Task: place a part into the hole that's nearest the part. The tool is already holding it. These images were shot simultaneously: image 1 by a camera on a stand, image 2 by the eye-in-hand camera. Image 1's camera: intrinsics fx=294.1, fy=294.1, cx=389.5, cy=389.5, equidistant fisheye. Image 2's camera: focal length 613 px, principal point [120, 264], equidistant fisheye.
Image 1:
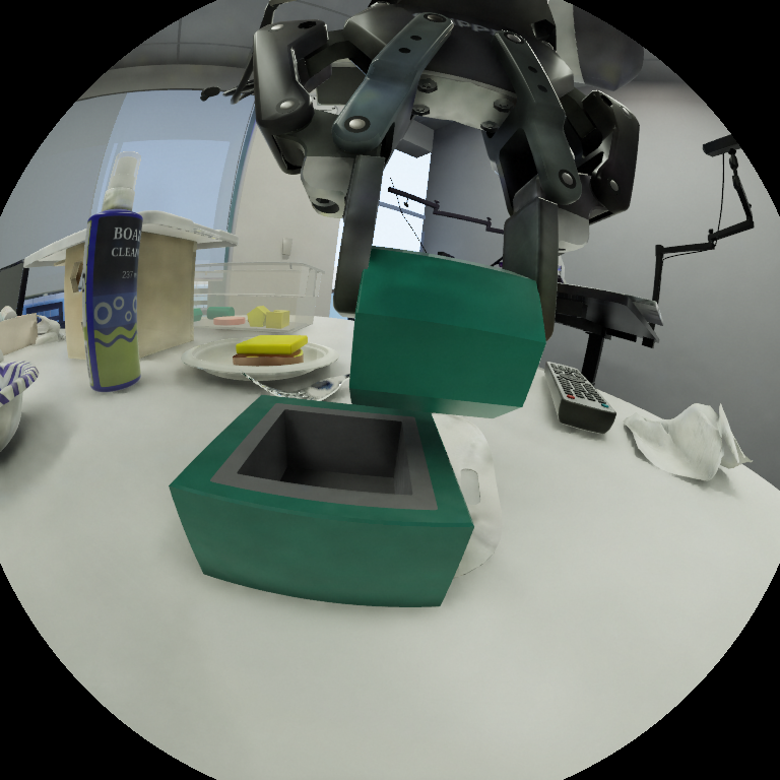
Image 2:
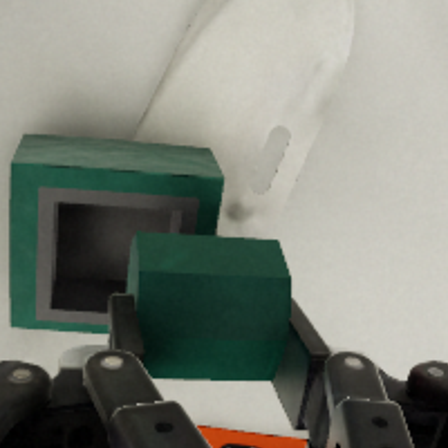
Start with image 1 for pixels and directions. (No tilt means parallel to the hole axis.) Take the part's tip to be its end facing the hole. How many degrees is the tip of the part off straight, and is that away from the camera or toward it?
12°, away from the camera

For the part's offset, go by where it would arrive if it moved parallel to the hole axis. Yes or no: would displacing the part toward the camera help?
Yes

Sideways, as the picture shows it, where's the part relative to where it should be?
Too far right

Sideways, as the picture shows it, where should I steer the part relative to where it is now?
Further left
